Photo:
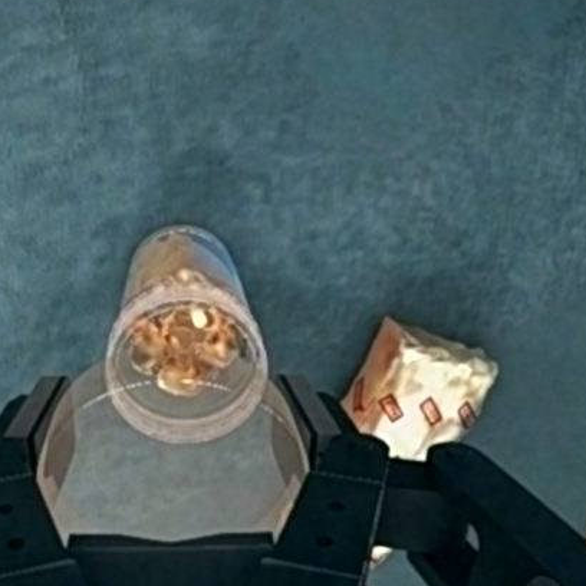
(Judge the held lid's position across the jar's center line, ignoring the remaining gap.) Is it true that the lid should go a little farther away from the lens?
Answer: Yes
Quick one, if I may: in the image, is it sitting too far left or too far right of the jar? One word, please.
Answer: left
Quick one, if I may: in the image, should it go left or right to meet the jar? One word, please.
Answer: right
